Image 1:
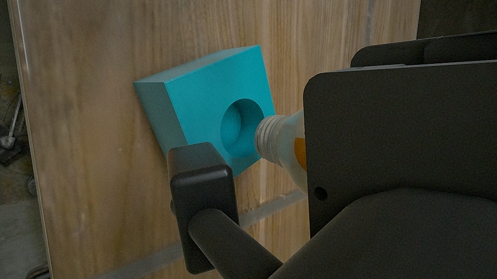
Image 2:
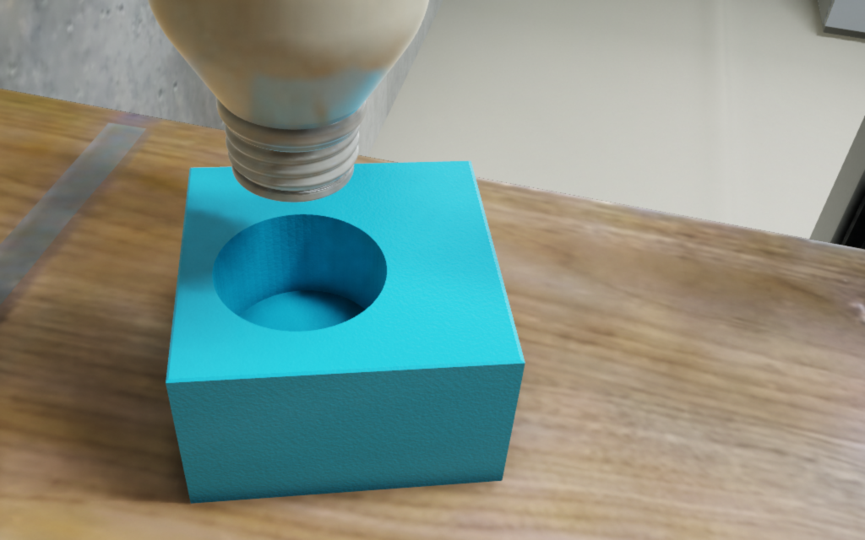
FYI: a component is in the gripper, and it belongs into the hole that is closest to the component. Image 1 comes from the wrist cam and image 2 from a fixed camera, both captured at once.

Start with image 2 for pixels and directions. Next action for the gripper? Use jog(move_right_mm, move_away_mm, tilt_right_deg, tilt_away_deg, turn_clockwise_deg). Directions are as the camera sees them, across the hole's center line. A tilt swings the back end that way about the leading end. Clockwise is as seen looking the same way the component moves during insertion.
jog(0.6, -4.7, -2, -2, 0)
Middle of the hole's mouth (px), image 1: [244, 128]
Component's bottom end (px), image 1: [270, 137]
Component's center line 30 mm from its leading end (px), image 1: [302, 143]
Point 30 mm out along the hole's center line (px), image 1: [270, 133]
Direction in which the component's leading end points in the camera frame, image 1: [-0.65, -0.14, 0.74]
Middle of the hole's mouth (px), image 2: [300, 268]
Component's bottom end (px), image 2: [293, 167]
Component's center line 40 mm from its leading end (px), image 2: [291, 32]
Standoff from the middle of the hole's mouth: 33.5 mm
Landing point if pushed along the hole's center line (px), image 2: [298, 258]
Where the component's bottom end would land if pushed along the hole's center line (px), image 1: [240, 131]
